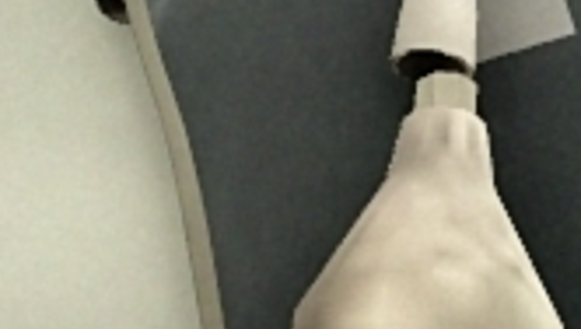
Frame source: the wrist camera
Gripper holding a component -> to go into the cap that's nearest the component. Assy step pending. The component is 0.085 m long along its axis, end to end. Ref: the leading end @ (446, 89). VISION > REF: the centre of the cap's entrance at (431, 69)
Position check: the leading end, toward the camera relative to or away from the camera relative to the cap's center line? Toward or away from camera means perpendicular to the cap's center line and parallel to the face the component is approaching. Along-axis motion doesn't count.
Away
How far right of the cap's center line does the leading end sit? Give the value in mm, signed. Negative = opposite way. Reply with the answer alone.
3.3
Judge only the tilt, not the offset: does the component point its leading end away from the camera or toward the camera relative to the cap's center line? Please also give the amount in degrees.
Away, 8°
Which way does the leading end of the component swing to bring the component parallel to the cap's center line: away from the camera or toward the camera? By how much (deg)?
Toward, 8°
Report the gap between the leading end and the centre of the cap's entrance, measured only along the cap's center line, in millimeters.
2.6 mm
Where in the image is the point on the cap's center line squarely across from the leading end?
(430, 81)
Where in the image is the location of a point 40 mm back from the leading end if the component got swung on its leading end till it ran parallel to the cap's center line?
(422, 299)
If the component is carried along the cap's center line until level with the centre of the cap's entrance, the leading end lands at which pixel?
(448, 76)
